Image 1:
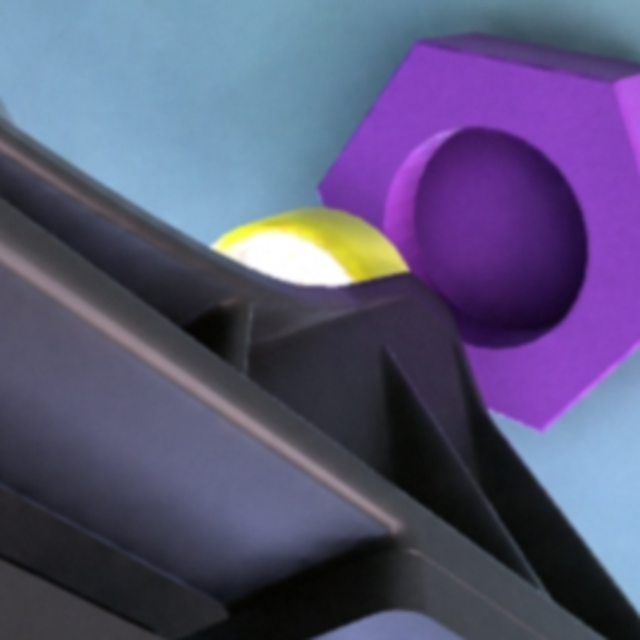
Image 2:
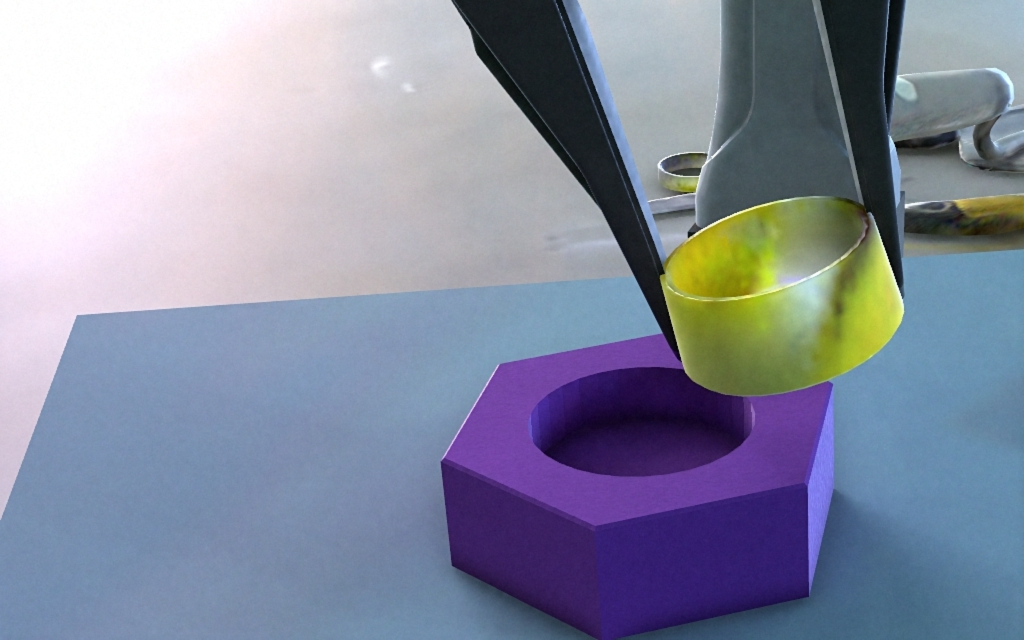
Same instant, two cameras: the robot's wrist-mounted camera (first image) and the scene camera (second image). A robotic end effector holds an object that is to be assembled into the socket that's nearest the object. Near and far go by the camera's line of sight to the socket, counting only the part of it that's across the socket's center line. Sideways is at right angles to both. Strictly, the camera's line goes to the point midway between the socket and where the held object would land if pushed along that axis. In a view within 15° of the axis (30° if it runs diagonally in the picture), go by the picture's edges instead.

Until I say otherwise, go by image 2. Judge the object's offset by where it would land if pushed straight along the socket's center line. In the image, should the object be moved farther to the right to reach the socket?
No
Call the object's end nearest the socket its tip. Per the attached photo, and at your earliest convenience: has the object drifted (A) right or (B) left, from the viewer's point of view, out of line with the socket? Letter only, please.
A
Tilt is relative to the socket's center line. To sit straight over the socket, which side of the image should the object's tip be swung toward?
Left
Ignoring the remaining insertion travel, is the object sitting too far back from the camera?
No.
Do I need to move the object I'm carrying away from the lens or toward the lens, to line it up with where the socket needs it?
I need to move it away from the lens.
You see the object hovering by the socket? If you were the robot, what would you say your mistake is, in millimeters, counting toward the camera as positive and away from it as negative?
+1 mm
